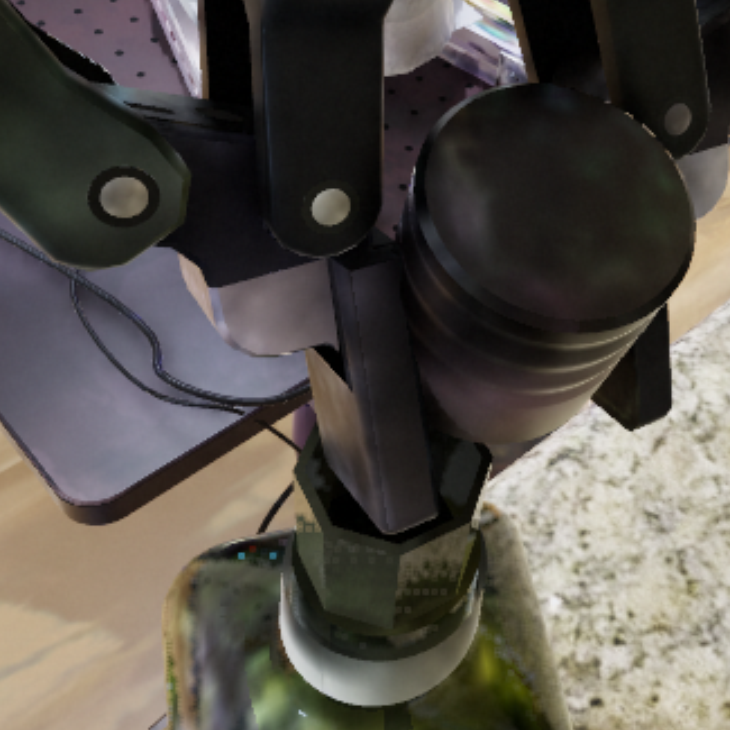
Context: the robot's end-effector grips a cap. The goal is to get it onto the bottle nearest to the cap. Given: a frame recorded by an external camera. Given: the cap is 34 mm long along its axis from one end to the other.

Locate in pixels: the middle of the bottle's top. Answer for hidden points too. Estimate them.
[395, 463]
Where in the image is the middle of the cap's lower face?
[491, 331]
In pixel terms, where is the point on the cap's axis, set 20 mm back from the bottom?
[529, 259]
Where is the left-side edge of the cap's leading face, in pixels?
[371, 310]
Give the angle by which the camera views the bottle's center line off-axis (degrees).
28
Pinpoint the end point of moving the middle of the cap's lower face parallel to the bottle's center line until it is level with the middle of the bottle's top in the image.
[480, 391]
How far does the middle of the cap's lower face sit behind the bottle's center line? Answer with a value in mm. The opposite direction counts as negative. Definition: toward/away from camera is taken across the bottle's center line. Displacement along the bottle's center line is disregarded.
12.6
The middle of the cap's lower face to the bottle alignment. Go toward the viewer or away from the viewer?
toward
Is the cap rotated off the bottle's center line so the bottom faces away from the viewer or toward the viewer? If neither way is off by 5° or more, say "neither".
away
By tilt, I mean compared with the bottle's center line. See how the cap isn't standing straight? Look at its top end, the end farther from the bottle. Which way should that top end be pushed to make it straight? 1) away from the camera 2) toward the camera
1
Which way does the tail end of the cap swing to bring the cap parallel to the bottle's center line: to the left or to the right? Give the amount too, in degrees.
7° left
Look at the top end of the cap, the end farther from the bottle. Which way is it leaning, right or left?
Right
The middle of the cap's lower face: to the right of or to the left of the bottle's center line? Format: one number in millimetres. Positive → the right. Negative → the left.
10.0
